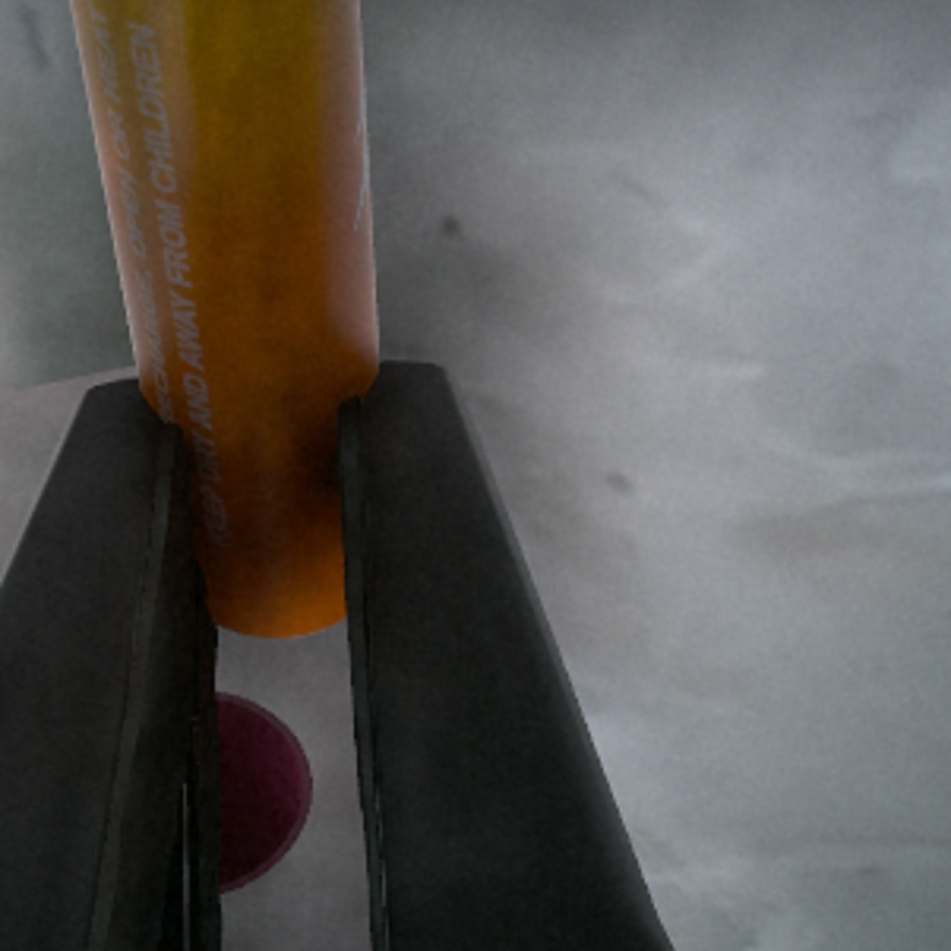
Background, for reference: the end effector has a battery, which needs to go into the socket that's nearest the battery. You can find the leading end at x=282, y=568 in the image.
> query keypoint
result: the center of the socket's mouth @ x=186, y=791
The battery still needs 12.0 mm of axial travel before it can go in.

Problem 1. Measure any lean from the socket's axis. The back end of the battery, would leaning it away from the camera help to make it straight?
Yes
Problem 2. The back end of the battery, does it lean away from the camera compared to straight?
No
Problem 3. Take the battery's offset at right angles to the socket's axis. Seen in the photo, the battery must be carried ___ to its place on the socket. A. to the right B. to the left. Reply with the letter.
B
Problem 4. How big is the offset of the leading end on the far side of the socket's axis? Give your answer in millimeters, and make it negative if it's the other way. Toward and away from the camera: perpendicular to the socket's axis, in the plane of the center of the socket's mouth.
3
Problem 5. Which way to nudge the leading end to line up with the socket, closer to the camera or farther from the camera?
Closer
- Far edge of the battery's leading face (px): x=267, y=485
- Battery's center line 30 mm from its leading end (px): x=228, y=106
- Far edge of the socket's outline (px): x=174, y=699
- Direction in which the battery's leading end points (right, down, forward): [0.10, 0.63, 0.77]
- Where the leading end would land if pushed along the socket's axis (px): x=301, y=718
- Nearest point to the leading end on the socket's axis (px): x=158, y=644
